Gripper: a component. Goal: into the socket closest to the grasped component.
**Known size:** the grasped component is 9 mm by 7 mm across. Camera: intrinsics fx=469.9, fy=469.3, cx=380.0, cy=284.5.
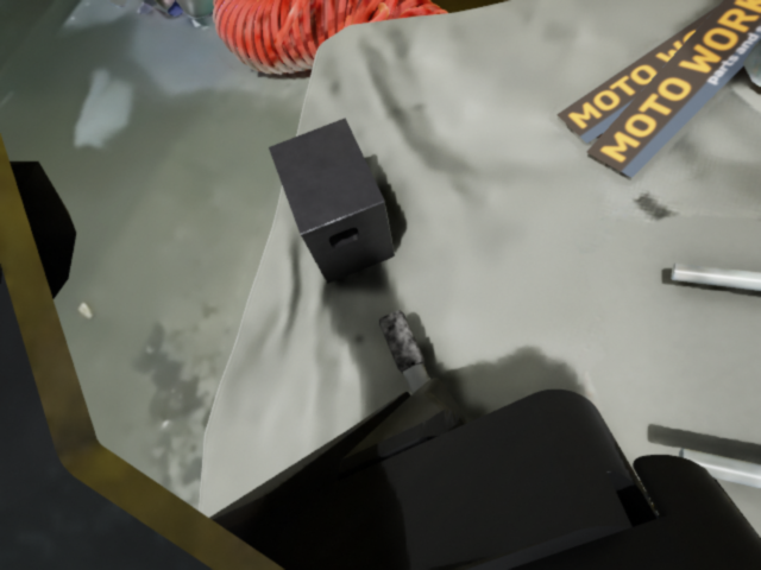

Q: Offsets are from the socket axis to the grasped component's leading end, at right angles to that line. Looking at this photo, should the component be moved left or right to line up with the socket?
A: It should be moved left.
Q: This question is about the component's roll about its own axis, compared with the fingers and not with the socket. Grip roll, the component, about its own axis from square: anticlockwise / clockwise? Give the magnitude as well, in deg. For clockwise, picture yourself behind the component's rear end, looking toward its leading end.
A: clockwise, 17°
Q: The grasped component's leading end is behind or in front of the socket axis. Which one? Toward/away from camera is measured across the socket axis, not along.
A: behind
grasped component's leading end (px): (390, 315)
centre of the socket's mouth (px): (344, 237)
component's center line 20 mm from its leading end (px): (413, 369)
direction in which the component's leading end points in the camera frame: [-0.36, -0.83, 0.41]
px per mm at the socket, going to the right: 2.9
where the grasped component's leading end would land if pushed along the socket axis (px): (359, 242)
